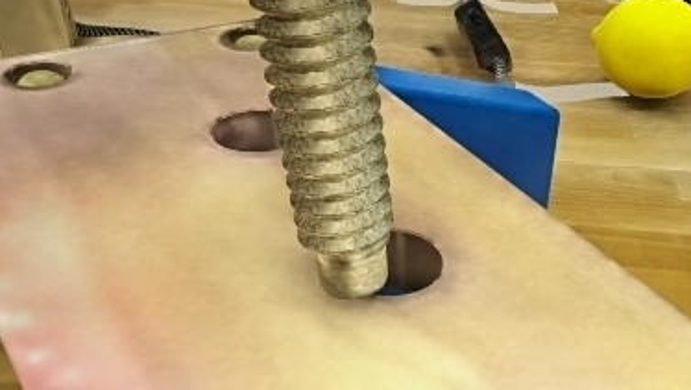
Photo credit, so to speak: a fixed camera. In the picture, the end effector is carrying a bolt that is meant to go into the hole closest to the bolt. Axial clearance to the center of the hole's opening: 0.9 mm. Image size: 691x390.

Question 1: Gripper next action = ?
Tilt the bolt's tail end 4° to the right and 2° toward the viewer, pivoting on its leading end. Move the bolt 4.5 mm to the right and 5.4 mm away from the viewer. Then guide it straight in.

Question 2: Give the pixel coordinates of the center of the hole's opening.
[389, 260]

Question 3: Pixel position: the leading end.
[354, 281]

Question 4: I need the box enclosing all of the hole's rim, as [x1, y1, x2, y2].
[334, 229, 443, 294]

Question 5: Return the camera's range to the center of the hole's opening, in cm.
10.4 cm

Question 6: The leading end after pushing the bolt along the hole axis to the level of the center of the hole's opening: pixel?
[354, 287]

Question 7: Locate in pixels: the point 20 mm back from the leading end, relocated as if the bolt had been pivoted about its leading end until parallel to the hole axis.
[345, 138]

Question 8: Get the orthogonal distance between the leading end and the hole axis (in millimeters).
7.1
